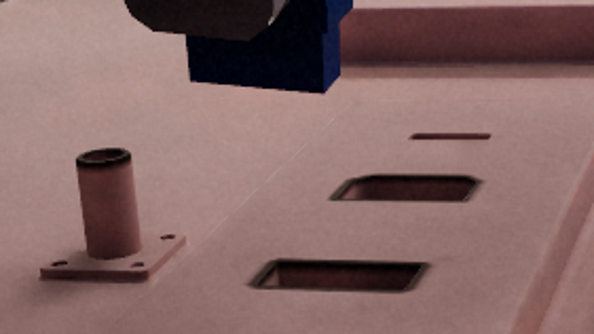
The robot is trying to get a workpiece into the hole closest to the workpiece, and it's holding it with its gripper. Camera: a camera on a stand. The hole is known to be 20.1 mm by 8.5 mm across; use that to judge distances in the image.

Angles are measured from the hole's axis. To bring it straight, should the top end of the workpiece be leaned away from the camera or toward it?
Lean it 10 degrees away from the camera.
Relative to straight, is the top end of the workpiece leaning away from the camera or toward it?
It leans 10 degrees toward the camera.
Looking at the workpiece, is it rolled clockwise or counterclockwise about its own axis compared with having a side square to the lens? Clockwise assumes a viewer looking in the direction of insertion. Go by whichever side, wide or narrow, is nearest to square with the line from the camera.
clockwise
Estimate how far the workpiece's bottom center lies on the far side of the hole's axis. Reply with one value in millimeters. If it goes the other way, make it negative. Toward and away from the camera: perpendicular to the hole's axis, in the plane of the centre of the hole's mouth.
-1.1
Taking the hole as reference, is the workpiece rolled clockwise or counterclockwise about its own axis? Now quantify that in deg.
clockwise, 2°
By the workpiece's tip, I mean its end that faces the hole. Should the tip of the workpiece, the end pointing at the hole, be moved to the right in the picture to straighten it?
Yes
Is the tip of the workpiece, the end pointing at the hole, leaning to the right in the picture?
No
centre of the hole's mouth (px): (339, 274)
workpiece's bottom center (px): (265, 78)
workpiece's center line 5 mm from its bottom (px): (263, 41)
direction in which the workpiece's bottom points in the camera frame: [0.01, 0.91, 0.42]
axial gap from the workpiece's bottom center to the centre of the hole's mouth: 27.4 mm
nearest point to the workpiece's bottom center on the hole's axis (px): (322, 71)
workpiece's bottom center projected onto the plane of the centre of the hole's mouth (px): (284, 283)
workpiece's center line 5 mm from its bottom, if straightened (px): (261, 39)
